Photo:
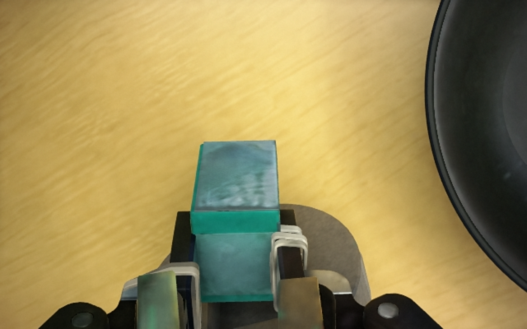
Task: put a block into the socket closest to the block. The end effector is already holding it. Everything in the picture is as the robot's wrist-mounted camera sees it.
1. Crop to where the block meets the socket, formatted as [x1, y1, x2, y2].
[90, 69, 350, 329]
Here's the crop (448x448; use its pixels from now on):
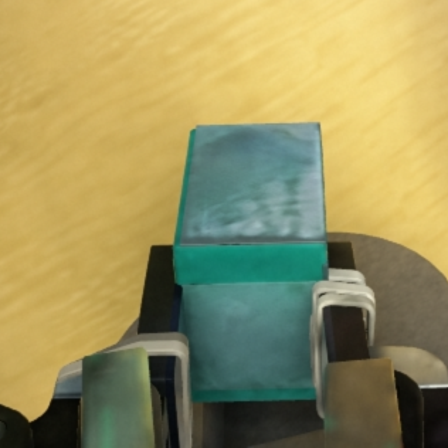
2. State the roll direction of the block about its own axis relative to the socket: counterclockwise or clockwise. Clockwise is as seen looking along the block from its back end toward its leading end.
Clockwise
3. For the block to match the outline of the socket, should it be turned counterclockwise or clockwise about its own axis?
Counterclockwise
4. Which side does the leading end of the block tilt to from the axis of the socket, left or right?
Left
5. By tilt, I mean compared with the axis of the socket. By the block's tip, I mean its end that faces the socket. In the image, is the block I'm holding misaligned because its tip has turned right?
No
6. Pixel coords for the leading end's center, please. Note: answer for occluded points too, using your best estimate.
[261, 332]
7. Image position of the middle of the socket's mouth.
[272, 359]
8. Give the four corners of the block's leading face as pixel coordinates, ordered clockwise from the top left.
[203, 272], [324, 269], [330, 402], [189, 406]
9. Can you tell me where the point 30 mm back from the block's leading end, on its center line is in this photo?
[254, 211]
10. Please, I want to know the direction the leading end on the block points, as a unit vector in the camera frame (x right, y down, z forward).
[0.03, 0.84, 0.54]
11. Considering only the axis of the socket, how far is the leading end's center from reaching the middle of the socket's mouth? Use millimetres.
7.7 mm
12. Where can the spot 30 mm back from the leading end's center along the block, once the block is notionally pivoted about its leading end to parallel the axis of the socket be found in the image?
[213, 220]
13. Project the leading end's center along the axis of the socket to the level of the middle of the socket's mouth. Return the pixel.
[273, 359]
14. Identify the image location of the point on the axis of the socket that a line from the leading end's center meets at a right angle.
[261, 333]
